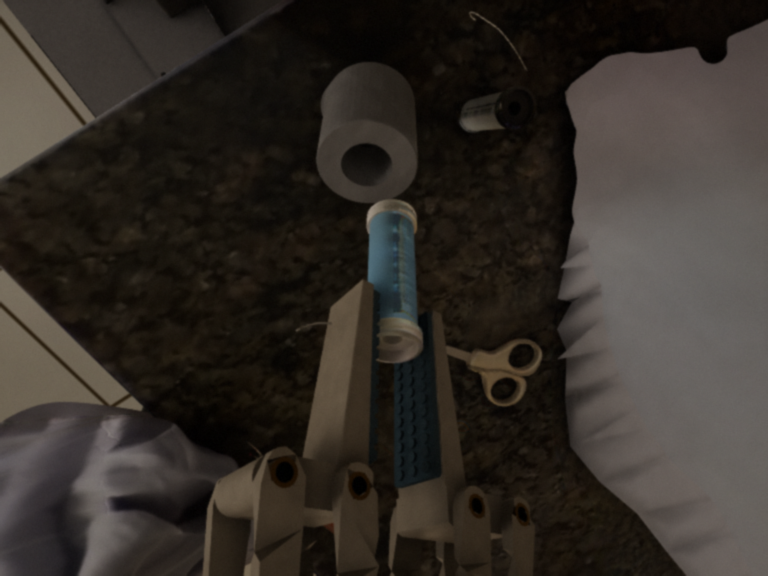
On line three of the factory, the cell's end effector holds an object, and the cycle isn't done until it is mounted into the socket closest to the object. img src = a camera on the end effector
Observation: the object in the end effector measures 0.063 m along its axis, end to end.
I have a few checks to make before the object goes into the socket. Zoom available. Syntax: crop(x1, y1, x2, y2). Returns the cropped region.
crop(240, 110, 540, 410)
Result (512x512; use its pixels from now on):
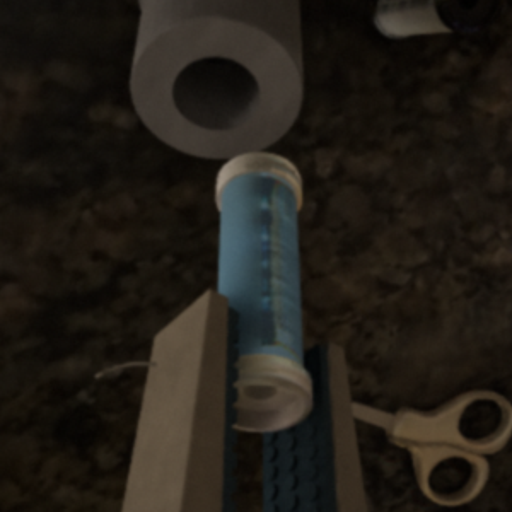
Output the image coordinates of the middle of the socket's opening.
[217, 95]
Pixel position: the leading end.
[259, 183]
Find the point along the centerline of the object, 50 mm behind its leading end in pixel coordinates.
[259, 360]
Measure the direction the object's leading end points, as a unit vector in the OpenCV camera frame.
[0.01, -0.80, 0.60]
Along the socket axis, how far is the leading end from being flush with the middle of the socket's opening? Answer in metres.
0.0308 m
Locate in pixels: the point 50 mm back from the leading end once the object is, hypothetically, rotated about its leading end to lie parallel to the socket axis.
[258, 361]
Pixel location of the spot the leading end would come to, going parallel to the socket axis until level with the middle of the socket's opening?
[259, 100]
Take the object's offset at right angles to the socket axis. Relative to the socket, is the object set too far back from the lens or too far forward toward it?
Too far back from the lens, 1.2 mm.
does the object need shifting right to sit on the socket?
no
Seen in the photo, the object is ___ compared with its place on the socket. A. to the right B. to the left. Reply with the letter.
A
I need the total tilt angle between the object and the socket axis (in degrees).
0 degrees
